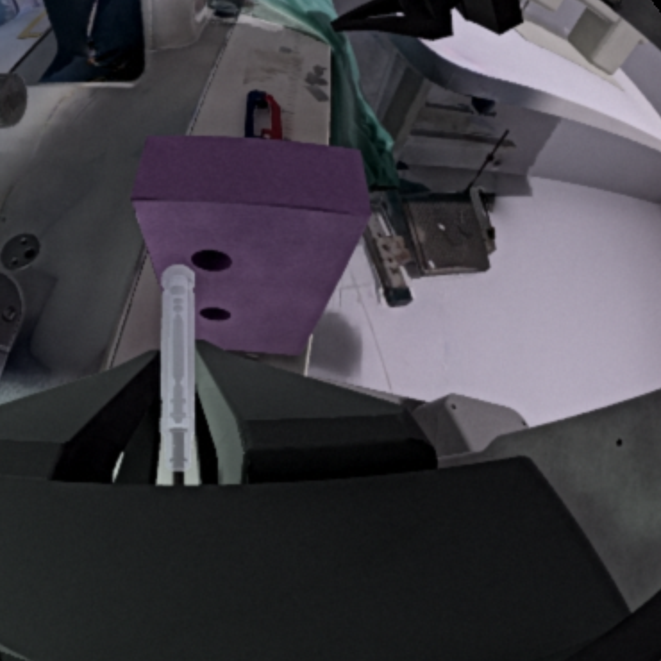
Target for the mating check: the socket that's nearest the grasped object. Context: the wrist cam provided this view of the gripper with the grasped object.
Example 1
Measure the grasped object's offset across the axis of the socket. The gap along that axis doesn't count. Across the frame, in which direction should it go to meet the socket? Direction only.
right

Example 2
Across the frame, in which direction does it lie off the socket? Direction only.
left

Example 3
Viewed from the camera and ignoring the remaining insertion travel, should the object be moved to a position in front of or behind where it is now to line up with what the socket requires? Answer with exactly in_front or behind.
in_front

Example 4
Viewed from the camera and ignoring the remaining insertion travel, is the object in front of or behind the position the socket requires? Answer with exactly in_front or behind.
behind

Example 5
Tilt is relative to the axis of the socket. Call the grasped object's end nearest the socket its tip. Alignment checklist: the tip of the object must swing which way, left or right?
right

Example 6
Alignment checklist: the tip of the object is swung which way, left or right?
left
